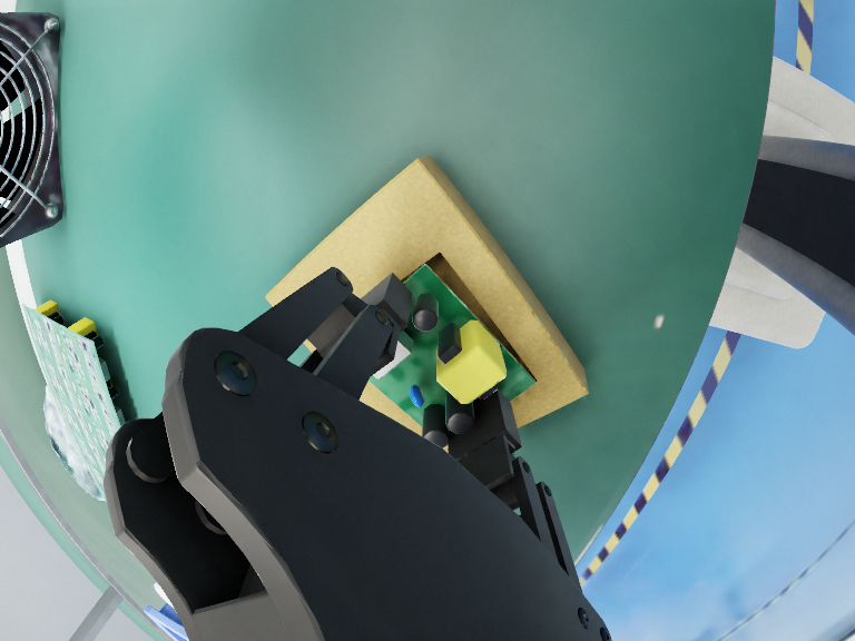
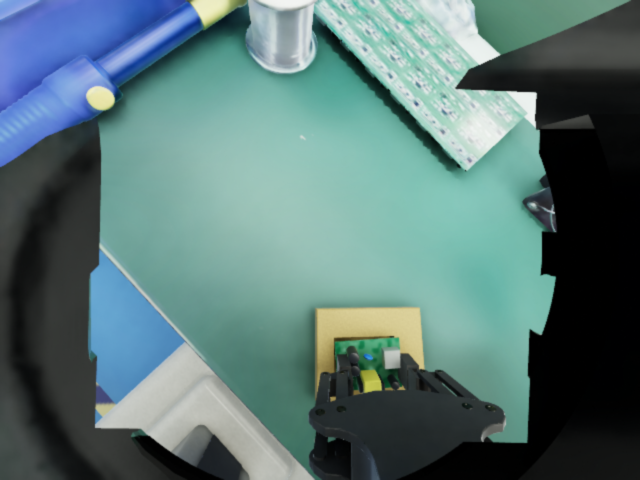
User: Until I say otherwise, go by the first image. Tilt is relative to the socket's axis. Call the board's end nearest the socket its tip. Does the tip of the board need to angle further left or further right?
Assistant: Further right

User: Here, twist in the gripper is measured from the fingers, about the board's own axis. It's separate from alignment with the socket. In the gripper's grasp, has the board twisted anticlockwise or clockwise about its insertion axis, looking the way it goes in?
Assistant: Anticlockwise

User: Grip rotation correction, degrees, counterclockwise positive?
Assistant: -3°

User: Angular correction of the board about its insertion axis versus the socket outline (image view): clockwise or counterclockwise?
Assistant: clockwise

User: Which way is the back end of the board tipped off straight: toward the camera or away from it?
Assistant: The back end is tipped toward the camera.

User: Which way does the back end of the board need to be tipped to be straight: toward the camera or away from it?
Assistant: The back end needs to be tipped away from the camera.

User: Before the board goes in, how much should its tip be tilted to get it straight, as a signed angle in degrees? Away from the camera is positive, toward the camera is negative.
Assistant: -5°
